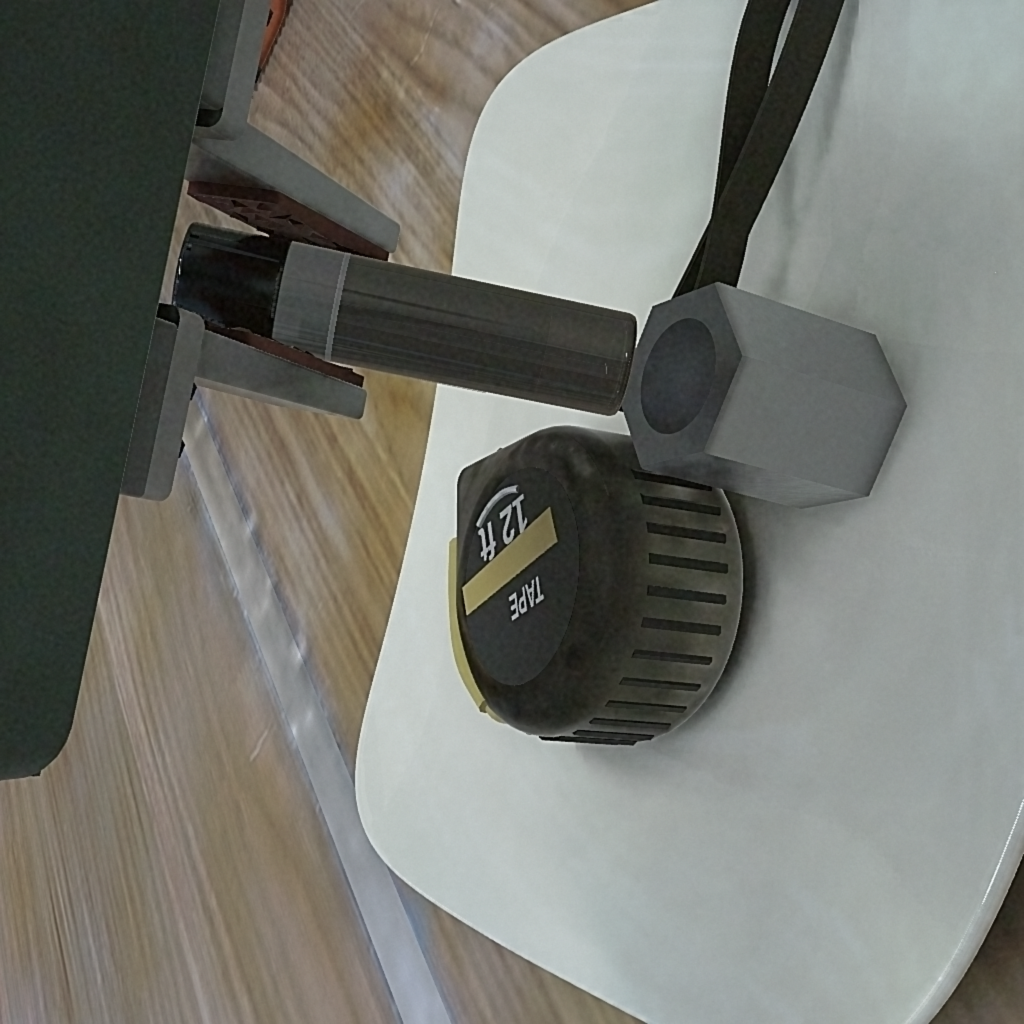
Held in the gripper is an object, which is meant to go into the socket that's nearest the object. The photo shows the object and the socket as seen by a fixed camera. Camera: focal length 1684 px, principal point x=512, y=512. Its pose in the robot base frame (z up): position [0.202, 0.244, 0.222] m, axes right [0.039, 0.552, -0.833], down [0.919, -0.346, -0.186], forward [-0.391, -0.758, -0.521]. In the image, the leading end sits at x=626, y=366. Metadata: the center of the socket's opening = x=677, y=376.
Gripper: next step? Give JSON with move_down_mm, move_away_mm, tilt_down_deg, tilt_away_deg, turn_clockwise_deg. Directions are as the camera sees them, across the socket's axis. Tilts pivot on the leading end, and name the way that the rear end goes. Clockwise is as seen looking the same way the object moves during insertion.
{"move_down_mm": -0.8, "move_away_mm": 0.1, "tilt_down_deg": -5, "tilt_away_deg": -26, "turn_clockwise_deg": 0}

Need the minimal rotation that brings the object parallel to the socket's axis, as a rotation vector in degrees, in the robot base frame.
[-24, 11, 0]

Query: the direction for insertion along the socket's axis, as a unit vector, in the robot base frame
[0.00, 0.00, -1.00]

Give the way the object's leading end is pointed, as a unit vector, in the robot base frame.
[0.18, 0.41, -0.89]

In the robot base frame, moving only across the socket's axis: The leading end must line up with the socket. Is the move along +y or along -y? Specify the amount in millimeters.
0.4 mm +y

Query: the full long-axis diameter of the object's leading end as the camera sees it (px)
105

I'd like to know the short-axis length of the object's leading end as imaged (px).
14

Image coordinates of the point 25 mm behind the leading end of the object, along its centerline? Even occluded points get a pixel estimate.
x=484, y=337

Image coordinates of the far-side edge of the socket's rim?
x=644, y=366

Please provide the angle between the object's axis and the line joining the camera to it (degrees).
82

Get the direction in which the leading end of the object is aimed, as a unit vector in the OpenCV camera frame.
[0.98, 0.19, 0.08]

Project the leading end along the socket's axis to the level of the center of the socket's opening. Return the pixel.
x=676, y=380
